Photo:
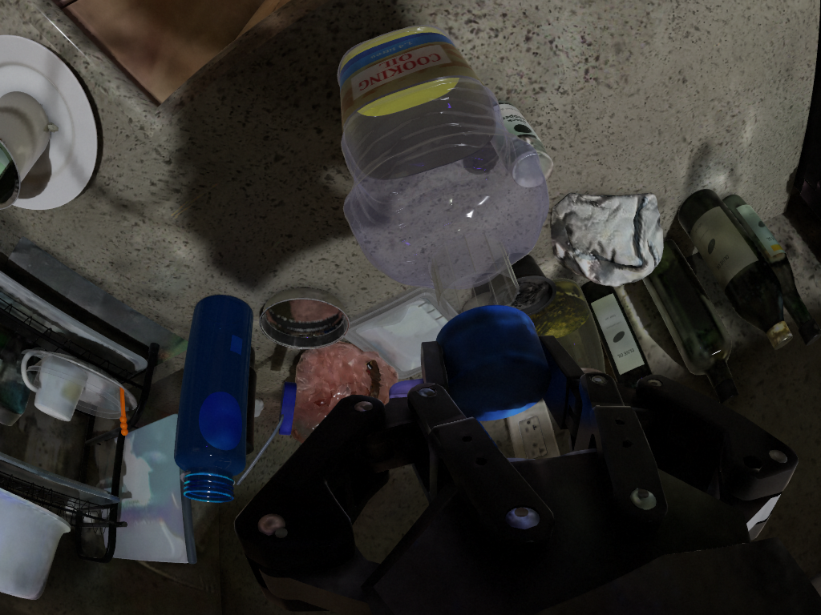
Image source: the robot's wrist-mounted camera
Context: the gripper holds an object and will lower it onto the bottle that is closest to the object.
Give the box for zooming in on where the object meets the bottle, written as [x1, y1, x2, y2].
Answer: [340, 200, 580, 440]
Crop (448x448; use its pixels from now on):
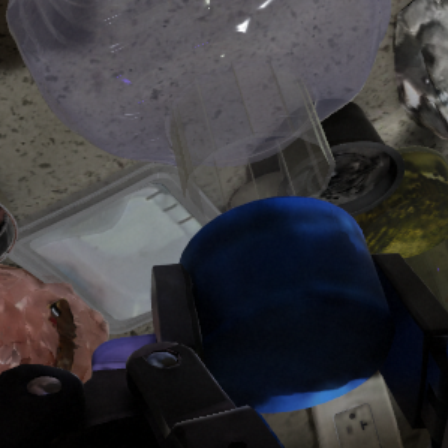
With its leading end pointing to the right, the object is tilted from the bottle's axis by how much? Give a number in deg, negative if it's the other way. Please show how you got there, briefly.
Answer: Leading end at (271,260)
20 mm back along its center line: (289,335)
If it were straight, that would be at (292,342)
The difference has a component of 1.9 px to the left
At about 4.9 px/mm, that's 1.9 / 4.9 = 0.4 mm
Its rear end leans asin(0.4 / 20) = 1° that way, so its leading end points to the right
=> 1
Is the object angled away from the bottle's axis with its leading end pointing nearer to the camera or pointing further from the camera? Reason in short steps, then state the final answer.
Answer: If it were straight, the object would be seen about 61° from end-on
It's seen about 52° from end-on
Its rear end leans 61 - 52 = 9° nearer to the camera, so its leading end points further from the camera
=> further
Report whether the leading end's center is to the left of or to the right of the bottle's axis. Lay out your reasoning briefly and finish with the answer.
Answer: Leading end at (271,260), bottle at (260,182)
Gap along the axis ≈ 20.5 mm
Pushed straight on, it lands at (250,186)
Its miss has a component of 10.2 px to the left
Scale that way ≈ 4.3 px/mm
Offset = 10.2 / 4.3 = 2.4 mm
=> left
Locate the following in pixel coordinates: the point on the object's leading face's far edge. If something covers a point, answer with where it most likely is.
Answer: (285,313)
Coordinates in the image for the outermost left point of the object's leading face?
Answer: (178,284)
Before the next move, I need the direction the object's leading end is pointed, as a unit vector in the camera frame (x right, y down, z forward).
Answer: [-0.07, -0.71, 0.70]
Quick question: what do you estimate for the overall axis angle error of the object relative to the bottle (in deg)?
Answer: 9
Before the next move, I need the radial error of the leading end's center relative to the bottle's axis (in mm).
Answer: 2.4
